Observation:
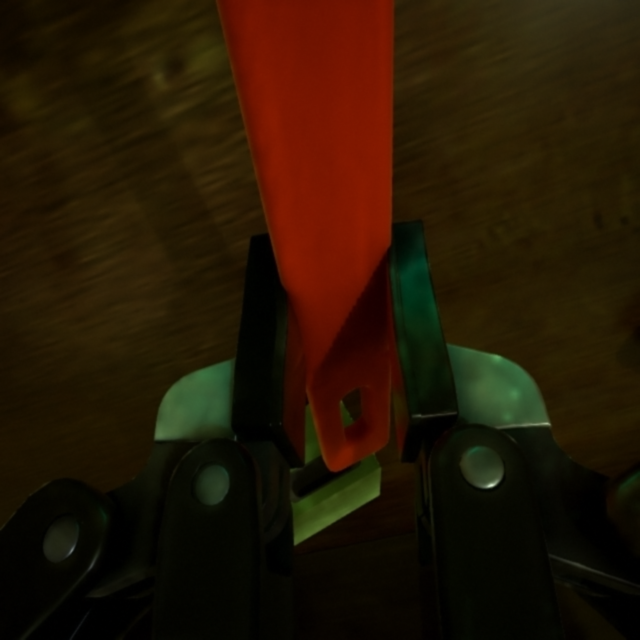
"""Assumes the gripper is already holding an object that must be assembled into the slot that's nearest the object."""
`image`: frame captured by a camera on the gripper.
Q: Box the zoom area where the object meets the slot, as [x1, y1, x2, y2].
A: [250, 290, 530, 570]
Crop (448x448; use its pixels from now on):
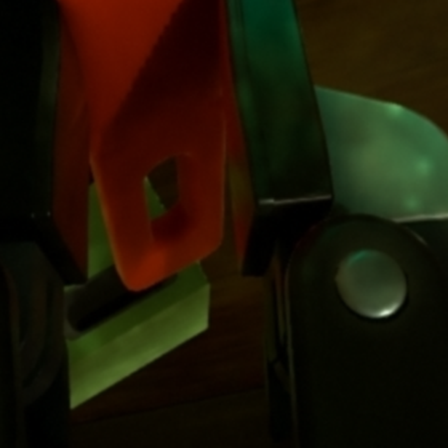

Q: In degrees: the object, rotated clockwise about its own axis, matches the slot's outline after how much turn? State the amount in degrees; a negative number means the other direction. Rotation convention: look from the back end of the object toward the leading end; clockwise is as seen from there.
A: -1

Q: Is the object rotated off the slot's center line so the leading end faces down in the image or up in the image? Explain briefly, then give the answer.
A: Leading end at [170, 260]
50 mm back along its center line: [152, 108]
If it were straight, that would be at [159, 153]
The difference has a component of 47.3 px up in the image
At about 6.95 px/mm, that's 47.3 / 6.95 = 6.8 mm
Its back end leans asin(6.8 / 50) = 8° that way, so its leading end points down in the image
=> Down

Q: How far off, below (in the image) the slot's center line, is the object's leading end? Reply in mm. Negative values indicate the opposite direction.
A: -0.8
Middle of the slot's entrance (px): [114, 290]
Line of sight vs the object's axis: 23°
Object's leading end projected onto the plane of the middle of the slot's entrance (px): [173, 284]
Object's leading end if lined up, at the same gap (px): [104, 266]
